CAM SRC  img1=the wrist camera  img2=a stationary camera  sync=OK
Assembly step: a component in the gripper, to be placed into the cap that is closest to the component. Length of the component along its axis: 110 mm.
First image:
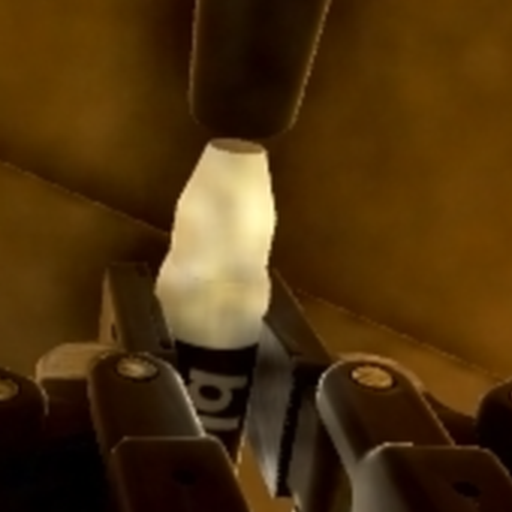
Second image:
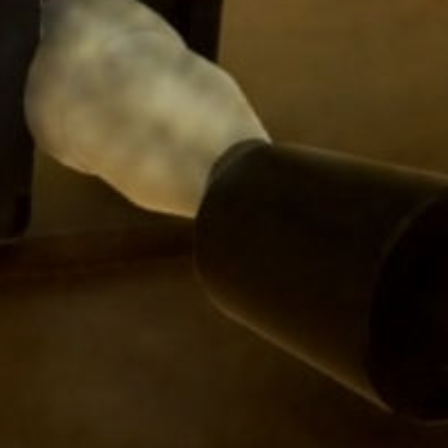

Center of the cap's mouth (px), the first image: (240, 113)
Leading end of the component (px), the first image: (237, 146)
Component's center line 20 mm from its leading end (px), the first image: (215, 272)
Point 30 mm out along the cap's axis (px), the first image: (210, 282)
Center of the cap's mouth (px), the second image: (265, 230)
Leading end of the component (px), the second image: (243, 181)
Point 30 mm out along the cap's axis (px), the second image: (76, 158)
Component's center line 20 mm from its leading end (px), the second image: (123, 98)
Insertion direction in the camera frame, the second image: [0.55, 0.15, -0.82]
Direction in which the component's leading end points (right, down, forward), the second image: [0.51, 0.33, -0.79]
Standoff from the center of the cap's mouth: 3.6 mm
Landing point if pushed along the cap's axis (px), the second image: (269, 190)
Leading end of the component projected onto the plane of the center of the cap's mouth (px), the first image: (241, 123)
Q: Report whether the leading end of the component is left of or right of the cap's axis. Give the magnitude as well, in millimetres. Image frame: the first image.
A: 0.3 mm right
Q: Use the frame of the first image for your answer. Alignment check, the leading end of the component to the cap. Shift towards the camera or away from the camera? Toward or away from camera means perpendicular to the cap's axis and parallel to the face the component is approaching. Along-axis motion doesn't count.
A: Away
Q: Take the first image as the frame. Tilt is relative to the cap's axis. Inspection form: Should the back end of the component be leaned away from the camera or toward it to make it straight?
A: The back end should be leaned 11° away from the camera.
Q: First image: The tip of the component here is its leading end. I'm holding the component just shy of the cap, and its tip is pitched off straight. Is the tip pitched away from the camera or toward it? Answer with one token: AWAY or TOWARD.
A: AWAY
